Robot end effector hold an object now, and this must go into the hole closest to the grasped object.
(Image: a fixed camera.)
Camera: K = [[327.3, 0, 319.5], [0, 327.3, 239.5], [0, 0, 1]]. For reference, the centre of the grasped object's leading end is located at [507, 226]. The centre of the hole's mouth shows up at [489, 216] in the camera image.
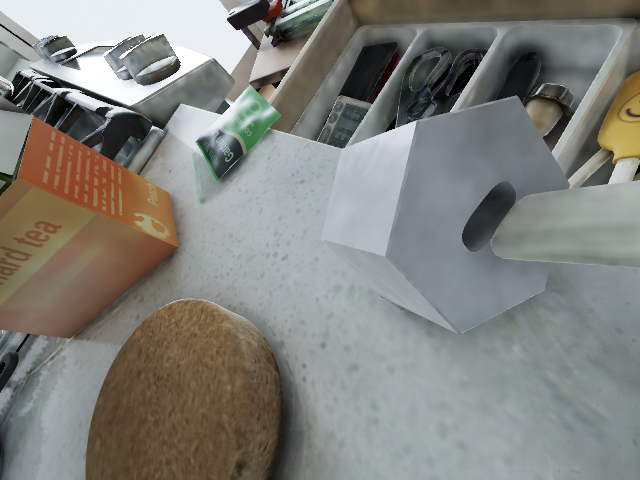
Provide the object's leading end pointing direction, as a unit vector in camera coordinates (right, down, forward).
[-0.33, -0.01, 0.94]

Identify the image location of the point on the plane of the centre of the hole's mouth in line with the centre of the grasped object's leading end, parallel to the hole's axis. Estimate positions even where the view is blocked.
[481, 224]

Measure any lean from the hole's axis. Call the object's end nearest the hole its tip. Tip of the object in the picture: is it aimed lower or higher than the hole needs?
lower

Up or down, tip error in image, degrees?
Down 5°

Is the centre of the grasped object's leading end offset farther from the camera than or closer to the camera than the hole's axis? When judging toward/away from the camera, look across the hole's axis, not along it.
closer

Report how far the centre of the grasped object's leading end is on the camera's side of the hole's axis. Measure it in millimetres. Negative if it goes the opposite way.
2

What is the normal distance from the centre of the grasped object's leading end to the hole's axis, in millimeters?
3 mm
